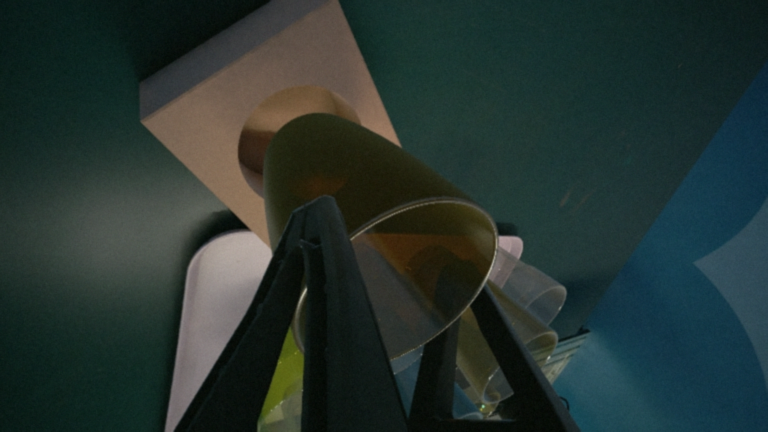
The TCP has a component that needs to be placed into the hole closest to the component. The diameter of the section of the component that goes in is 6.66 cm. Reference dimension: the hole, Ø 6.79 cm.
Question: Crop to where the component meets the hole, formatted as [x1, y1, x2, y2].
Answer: [210, 10, 550, 350]
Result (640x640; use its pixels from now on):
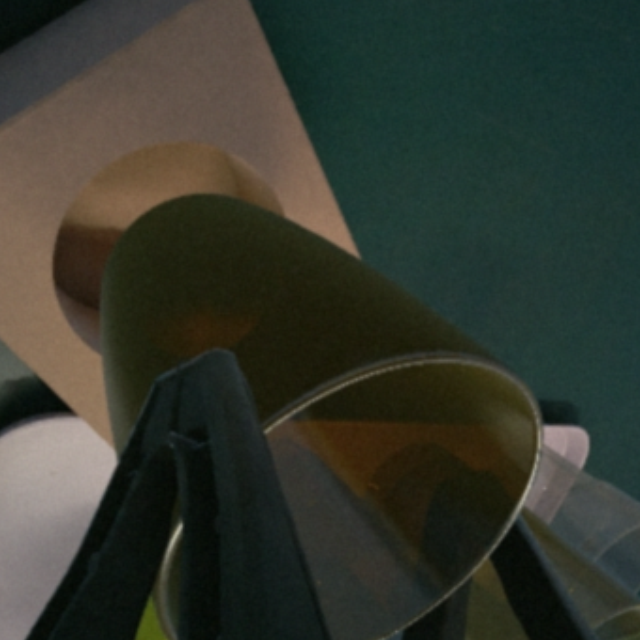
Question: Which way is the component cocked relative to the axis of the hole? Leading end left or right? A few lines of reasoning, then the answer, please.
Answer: Leading end at (197, 282)
50 mm back along its center line: (265, 383)
If it were straight, that would be at (274, 371)
The difference has a component of 9.6 px left
At about 4.22 px/mm, that's 9.6 / 4.22 = 2.3 mm
Its back end leans asin(2.3 / 50) = 3° that way, so its leading end points right
So: Right
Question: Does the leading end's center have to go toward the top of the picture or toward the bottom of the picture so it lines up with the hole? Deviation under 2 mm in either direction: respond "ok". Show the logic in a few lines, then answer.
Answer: Leading end at (197, 282), hole at (180, 266)
Gap along the axis ≈ 6.7 mm
Pushed straight in, it lands at (189, 273)
Its miss has a component of 8.1 px toward the bottom of the picture
Scale that way ≈ 3.27 px/mm
Offset = 8.1 / 3.27 = 2.5 mm
So: Up
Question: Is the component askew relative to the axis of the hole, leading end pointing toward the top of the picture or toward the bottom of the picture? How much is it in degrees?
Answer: Up, 3°
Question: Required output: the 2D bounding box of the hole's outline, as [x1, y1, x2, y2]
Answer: [52, 141, 289, 371]
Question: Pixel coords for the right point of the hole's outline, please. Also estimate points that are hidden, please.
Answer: (289, 242)
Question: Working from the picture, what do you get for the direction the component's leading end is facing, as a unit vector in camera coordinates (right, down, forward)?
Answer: [-0.44, -0.56, 0.70]
